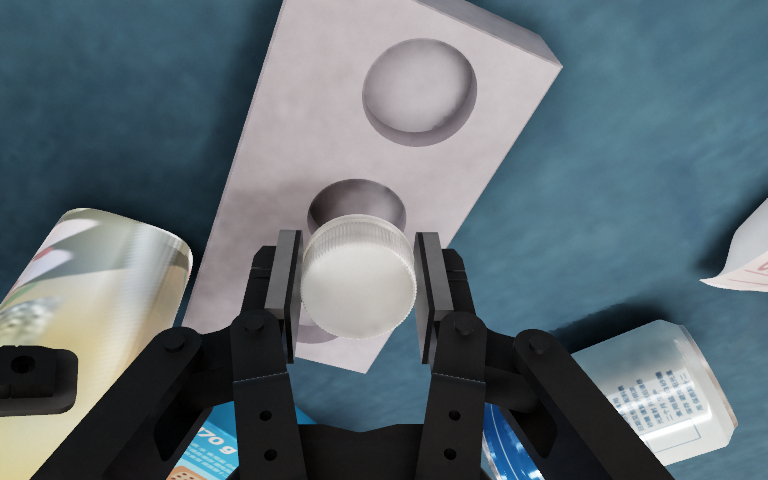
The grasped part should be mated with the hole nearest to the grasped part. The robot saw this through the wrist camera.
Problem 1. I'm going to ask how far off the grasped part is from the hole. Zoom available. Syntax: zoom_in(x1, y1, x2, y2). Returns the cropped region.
zoom_in(200, 80, 460, 340)
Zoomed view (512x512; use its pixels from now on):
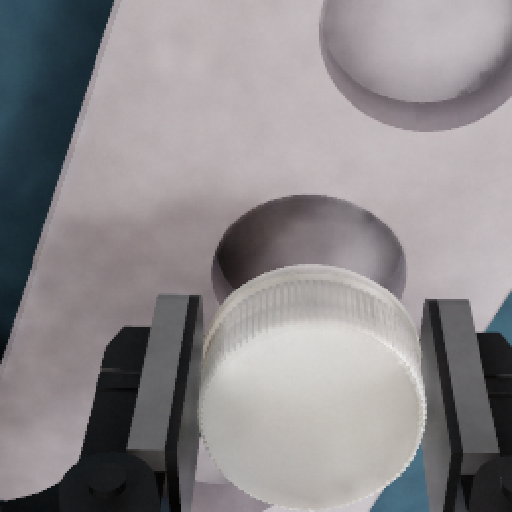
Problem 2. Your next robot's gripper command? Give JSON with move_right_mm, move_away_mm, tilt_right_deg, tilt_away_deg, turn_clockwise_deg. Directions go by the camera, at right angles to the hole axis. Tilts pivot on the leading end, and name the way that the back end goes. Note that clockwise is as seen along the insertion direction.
{"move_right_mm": -0.3, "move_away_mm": 5.7, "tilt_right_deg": 0, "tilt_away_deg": 11, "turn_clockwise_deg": 0}
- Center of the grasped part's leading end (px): (311, 363)
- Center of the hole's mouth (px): (309, 277)
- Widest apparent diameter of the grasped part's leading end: 220 px
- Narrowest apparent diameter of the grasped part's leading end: 190 px
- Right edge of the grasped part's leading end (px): (421, 362)
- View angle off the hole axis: 37°
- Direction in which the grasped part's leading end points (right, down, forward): [-0.05, -0.46, 0.89]
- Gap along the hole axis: 32 mm
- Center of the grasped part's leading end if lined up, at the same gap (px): (309, 389)
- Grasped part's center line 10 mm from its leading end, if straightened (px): (312, 404)
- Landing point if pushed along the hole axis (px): (310, 253)
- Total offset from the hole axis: 6 mm
